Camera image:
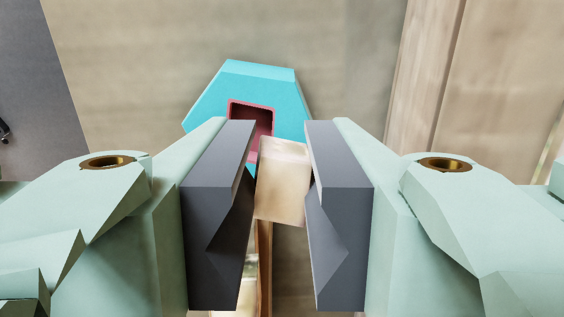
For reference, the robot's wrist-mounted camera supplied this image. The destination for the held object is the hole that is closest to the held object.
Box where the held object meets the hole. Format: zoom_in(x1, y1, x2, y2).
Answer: zoom_in(180, 80, 360, 260)
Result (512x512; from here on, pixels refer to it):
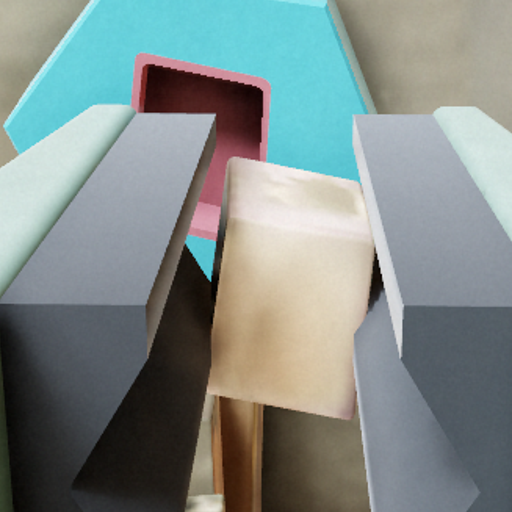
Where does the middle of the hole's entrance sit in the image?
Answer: (200, 155)
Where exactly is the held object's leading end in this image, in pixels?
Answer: (289, 257)
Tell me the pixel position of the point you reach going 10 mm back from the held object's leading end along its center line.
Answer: (288, 309)
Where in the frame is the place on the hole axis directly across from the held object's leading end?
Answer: (178, 272)
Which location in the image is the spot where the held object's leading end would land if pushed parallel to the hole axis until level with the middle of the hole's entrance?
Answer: (289, 143)
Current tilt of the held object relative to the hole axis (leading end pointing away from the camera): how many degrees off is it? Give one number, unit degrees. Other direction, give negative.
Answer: 0.5
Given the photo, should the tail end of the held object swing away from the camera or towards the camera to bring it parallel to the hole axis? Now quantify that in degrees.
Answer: Away, 0.5 degrees
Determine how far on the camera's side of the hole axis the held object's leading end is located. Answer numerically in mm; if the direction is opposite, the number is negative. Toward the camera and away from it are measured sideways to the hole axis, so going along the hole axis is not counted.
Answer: 3
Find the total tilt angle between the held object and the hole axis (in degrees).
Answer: 0.6 degrees
